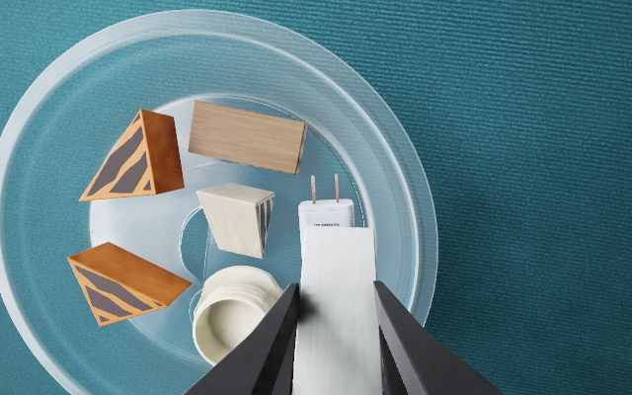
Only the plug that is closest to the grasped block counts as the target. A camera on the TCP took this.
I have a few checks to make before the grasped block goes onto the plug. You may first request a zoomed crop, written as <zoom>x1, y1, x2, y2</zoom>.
<zoom>250, 110, 500, 360</zoom>
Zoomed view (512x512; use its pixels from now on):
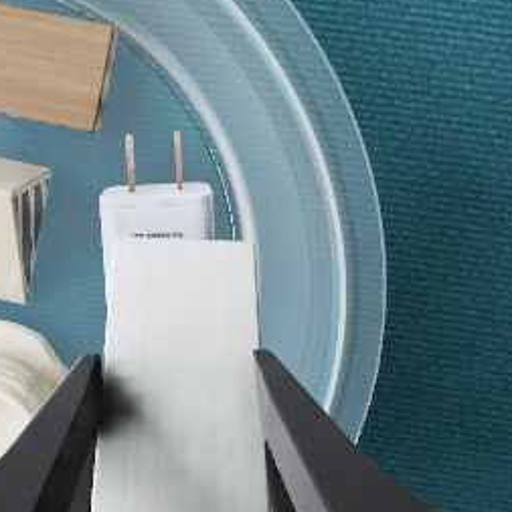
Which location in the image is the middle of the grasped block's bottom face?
[179, 333]
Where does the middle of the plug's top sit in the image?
[159, 279]
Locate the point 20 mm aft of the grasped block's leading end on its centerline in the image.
[182, 389]
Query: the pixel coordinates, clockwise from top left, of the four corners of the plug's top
[102, 198], [207, 193], [214, 357], [114, 360]
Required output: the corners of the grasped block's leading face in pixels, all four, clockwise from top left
[114, 234], [254, 240], [240, 426], [110, 419]
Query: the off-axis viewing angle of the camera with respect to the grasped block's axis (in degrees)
28 degrees
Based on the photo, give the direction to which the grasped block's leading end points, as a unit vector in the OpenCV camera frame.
[0.05, -0.22, 0.97]
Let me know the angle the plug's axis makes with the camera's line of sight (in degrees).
19 degrees
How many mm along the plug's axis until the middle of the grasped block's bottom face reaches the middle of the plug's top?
29 mm
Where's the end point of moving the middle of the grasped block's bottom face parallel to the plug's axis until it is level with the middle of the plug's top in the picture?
[177, 287]
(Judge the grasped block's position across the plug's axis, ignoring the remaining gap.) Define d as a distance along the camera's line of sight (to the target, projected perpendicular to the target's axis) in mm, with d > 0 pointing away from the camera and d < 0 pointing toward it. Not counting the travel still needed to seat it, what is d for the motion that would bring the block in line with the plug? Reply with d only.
-2
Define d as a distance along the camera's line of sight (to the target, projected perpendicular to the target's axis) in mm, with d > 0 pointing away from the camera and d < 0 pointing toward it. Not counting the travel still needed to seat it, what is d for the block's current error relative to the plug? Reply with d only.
2
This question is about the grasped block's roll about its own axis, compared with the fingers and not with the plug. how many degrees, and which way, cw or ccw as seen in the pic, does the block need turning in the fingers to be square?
5° ccw
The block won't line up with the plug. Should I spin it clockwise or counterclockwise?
Spin it 5° counterclockwise.
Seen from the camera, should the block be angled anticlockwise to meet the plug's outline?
Yes
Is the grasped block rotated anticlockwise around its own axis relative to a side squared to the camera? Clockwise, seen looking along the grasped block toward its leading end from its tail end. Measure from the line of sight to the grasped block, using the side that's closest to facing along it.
No
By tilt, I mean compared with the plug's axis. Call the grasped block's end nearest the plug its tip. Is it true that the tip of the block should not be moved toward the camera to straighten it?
Yes
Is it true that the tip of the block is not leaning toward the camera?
No
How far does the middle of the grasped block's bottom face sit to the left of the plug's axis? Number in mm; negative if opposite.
-5
